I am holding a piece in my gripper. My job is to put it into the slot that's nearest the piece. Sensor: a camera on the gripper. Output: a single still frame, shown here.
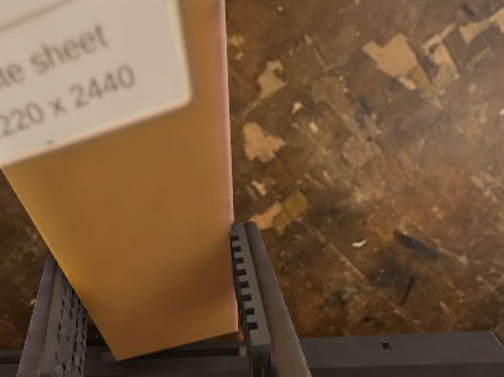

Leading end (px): (176, 343)
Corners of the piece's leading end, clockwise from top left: (116, 355), (236, 325), (238, 331), (117, 362)
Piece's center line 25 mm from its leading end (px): (166, 308)
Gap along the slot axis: 0.0060 m
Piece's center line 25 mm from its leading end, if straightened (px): (174, 295)
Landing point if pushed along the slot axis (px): (177, 353)
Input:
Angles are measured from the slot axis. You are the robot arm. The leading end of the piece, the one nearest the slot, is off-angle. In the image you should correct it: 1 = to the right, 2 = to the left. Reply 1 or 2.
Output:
2
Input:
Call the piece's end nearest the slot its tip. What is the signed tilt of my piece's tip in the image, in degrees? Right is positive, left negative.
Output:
6.7°
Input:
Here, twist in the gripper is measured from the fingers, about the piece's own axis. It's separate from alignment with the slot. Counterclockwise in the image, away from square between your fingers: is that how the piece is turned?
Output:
Yes
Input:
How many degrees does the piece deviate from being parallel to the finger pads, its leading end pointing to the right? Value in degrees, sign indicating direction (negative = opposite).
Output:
-0.4
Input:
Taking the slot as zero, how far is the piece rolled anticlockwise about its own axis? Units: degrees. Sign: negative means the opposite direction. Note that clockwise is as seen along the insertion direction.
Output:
9.0
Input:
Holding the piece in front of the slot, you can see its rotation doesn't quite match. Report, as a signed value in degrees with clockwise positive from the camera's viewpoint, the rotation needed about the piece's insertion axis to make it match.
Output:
+9.0 degrees
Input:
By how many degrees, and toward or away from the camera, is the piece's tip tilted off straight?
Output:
12.8 degrees, away from the camera.
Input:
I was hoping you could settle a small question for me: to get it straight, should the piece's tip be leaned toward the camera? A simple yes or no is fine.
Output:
Yes
